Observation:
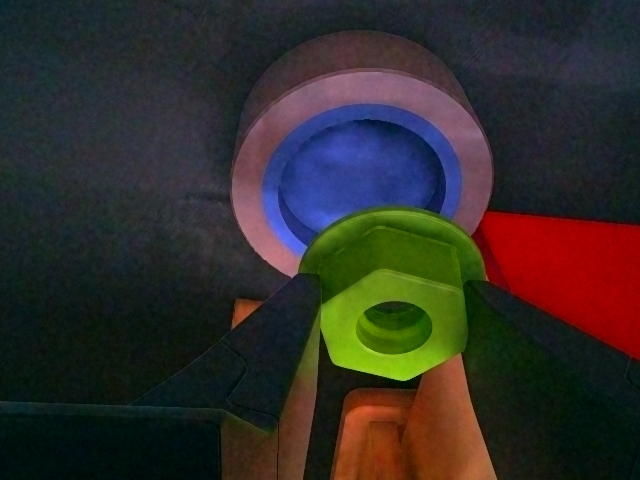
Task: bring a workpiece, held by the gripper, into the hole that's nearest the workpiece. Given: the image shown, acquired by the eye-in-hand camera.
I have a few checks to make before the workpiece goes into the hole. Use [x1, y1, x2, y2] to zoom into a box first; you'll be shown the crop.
[240, 50, 590, 400]
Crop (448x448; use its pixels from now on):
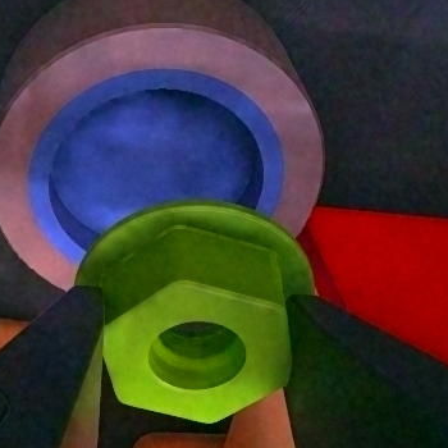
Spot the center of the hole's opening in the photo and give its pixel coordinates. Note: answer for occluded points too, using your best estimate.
x=156, y=186
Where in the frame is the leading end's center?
x=192, y=294
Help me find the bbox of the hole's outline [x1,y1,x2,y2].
[48, 88, 263, 269]
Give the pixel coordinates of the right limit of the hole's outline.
x=263, y=168
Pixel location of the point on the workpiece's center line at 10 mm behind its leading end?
x=195, y=343
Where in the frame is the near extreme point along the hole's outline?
x=139, y=90
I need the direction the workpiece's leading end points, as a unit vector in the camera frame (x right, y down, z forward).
[0.04, -0.62, 0.79]
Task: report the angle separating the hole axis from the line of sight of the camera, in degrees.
34°
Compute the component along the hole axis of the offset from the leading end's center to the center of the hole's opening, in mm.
23.8 mm
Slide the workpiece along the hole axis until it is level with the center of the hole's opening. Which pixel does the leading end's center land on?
x=175, y=201
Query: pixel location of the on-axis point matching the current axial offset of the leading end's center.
x=169, y=278
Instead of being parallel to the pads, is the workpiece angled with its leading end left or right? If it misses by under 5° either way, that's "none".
none
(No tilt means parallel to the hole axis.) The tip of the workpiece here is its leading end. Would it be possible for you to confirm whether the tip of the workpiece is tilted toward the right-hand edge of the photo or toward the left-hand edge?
It is tilted toward the right-hand edge.
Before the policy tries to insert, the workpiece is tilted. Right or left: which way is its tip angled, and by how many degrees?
Right, 4 degrees
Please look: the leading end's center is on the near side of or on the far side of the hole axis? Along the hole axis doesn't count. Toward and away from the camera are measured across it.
far side
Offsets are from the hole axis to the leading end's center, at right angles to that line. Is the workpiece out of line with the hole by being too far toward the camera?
No
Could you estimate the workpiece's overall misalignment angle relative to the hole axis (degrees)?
4°
